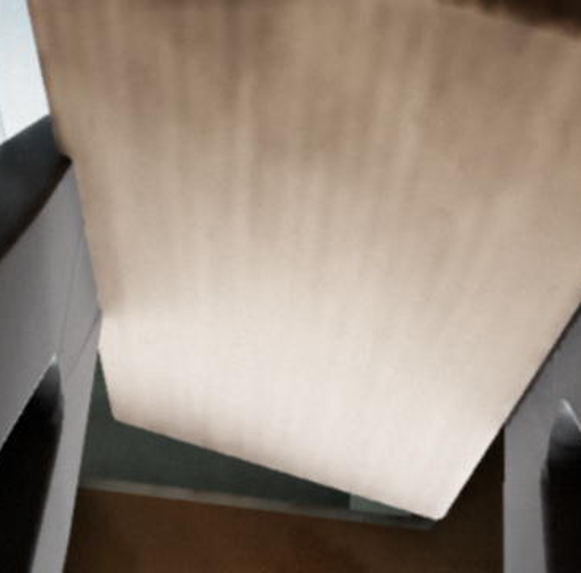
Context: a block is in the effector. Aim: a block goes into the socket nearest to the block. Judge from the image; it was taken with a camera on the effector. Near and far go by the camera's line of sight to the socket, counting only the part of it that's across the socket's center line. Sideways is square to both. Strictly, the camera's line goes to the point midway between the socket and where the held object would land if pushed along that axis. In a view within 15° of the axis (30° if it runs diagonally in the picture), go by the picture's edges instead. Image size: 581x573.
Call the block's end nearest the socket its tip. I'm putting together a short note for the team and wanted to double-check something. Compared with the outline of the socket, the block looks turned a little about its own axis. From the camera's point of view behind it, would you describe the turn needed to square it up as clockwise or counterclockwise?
Counterclockwise
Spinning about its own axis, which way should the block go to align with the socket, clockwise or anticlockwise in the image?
It should go anticlockwise.
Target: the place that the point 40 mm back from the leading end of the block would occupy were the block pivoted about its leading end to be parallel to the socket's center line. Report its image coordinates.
[427, 139]
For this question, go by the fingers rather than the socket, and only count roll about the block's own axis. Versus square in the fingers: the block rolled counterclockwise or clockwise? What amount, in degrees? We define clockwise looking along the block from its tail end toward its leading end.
Clockwise, 12.5°
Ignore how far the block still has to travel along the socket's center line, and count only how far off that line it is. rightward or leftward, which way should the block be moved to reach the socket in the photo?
leftward
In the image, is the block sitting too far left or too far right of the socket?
Right
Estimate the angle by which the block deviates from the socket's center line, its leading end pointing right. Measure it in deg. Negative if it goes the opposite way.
+6.0
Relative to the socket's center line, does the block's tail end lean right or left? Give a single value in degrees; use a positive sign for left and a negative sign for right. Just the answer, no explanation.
+6.0
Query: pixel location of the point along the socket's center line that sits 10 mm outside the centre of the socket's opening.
[265, 360]
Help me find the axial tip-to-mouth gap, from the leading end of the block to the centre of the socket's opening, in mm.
4.6 mm
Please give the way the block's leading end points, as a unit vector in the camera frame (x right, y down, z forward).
[-0.04, 0.44, 0.90]
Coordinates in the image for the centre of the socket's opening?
[248, 402]
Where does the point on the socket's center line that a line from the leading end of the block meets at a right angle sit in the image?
[255, 384]
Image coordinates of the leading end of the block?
[299, 392]
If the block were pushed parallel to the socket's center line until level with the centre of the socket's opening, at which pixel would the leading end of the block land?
[290, 410]
